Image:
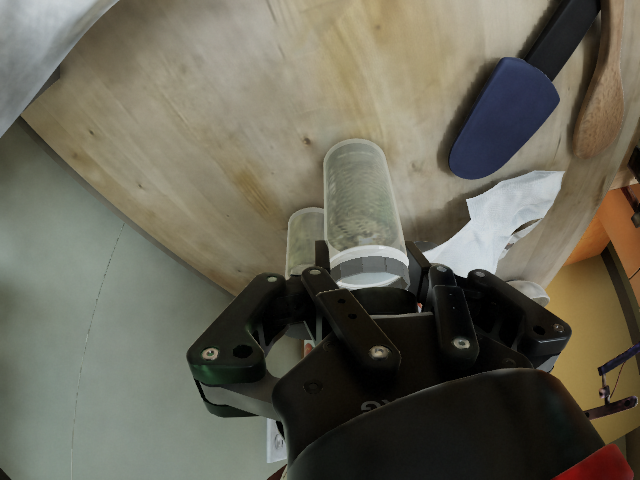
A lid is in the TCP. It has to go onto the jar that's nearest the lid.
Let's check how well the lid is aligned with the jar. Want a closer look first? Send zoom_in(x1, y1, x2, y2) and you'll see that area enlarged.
zoom_in(290, 230, 430, 370)
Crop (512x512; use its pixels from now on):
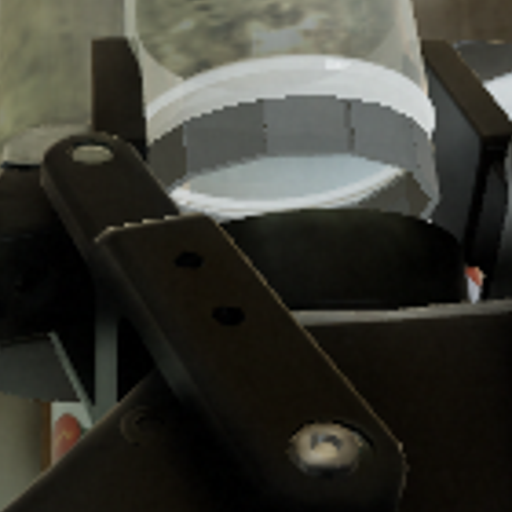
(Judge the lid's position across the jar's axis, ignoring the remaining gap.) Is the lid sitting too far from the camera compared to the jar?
Yes
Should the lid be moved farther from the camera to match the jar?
No
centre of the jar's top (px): (288, 222)
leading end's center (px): (292, 283)
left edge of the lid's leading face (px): (121, 299)
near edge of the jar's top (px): (280, 152)
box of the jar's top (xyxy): [139, 151, 435, 277]
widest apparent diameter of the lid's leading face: 346 px
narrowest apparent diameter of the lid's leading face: 129 px
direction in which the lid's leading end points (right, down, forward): [-0.01, -0.81, 0.58]
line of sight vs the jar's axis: 66°
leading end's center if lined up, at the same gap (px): (293, 274)
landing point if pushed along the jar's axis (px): (287, 232)
